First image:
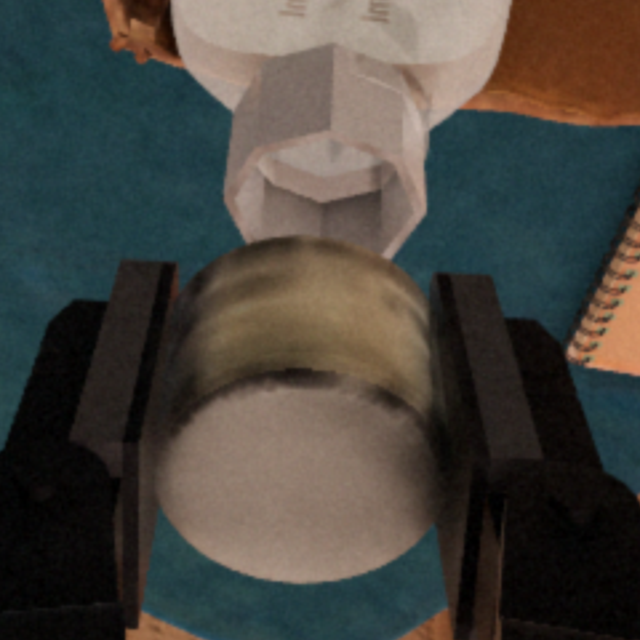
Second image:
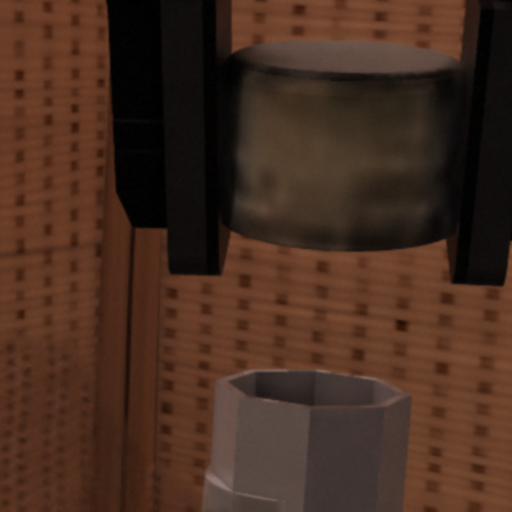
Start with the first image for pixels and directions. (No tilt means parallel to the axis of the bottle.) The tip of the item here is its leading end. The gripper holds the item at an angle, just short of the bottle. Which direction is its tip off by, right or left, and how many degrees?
Left, 1.8 degrees

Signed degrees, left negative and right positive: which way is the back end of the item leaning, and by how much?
+1.8°

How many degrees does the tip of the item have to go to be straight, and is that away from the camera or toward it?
9.8°, toward the camera

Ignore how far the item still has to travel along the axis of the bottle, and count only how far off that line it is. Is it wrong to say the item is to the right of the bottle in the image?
Yes

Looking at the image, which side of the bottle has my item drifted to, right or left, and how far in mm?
Left, 2.1 mm

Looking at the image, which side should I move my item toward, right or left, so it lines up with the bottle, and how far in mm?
Right, 2.1 mm
